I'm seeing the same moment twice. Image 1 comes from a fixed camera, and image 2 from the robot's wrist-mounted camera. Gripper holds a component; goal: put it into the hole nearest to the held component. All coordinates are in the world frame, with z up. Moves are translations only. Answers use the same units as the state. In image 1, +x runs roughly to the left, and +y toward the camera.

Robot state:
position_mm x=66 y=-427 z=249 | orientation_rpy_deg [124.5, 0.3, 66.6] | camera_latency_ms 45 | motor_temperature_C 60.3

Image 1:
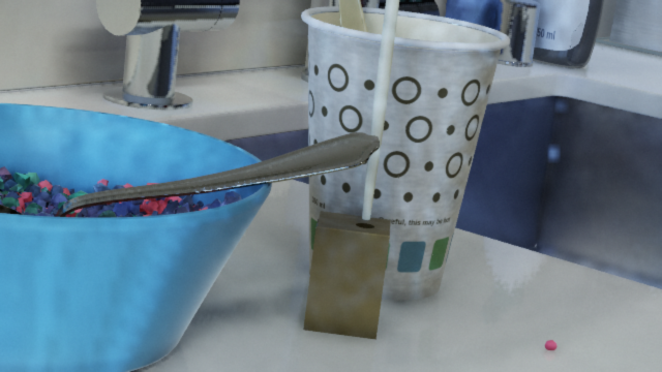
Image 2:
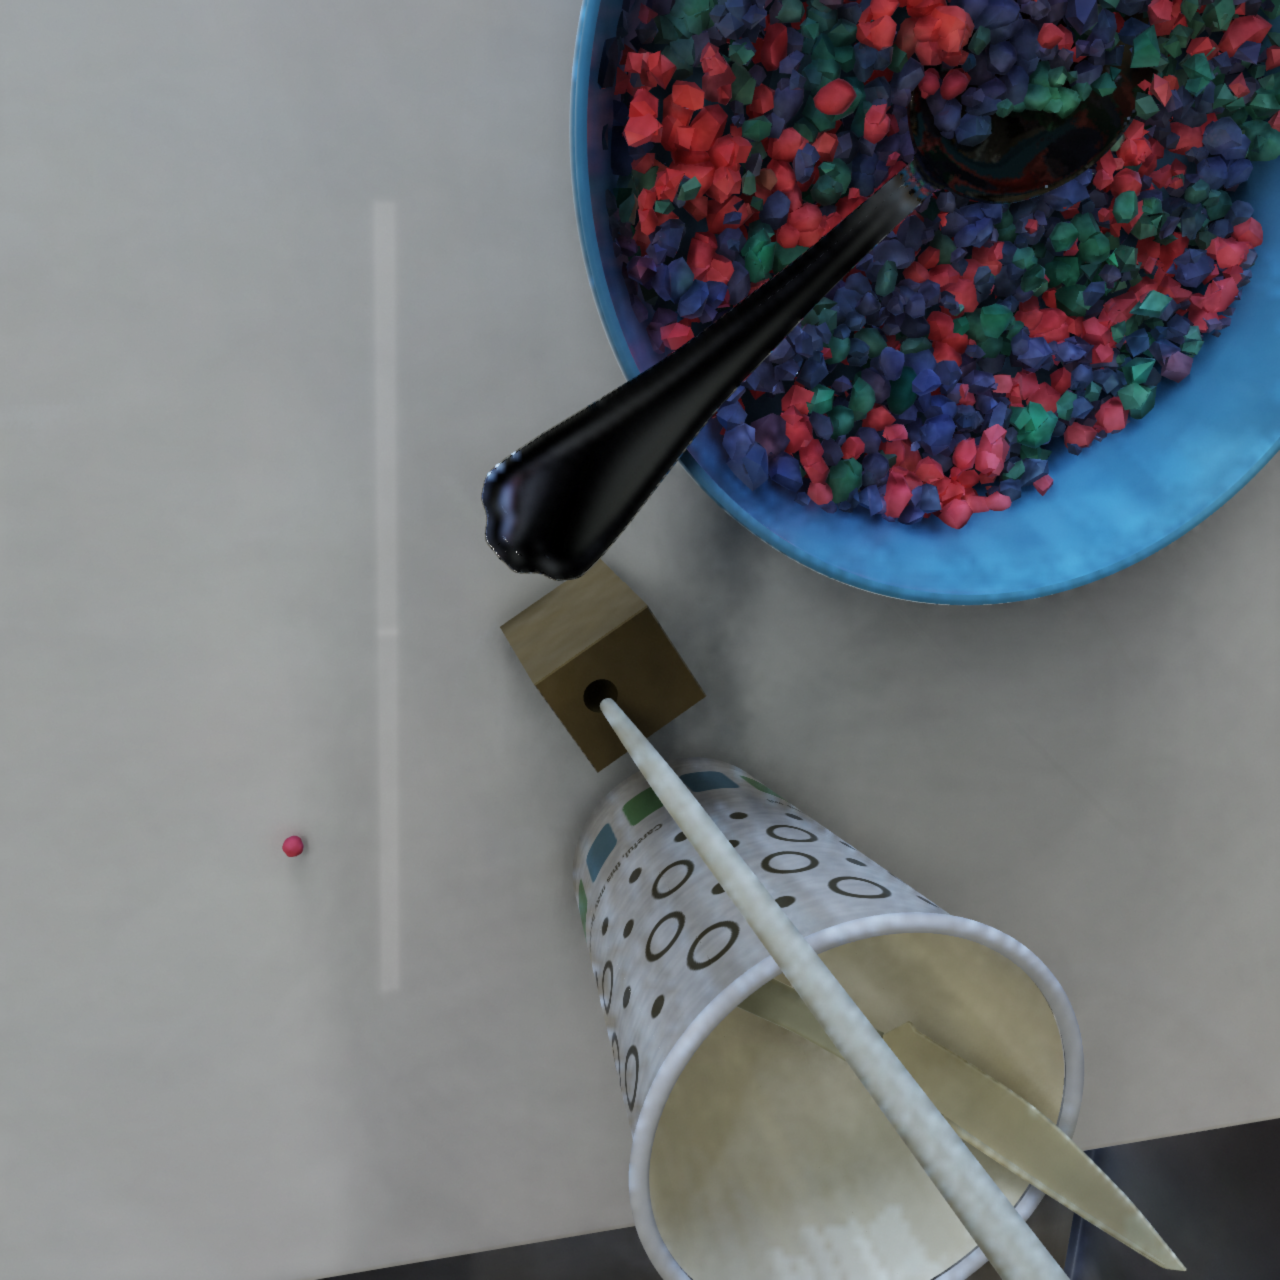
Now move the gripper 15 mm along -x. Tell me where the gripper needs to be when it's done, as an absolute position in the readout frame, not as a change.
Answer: x=51 y=-427 z=249
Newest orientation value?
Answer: [124.5, 0.3, 66.6]
